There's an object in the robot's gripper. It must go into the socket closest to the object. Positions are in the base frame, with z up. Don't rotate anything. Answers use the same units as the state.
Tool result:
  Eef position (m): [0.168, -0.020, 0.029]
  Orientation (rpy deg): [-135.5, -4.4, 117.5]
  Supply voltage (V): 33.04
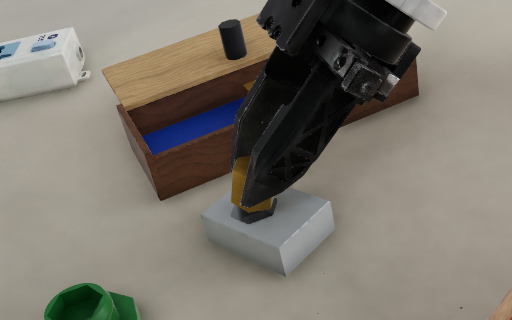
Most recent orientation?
[-135.5, -4.4, 117.5]

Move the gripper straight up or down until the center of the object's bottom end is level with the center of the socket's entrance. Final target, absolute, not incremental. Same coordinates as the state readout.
[0.168, -0.020, 0.024]
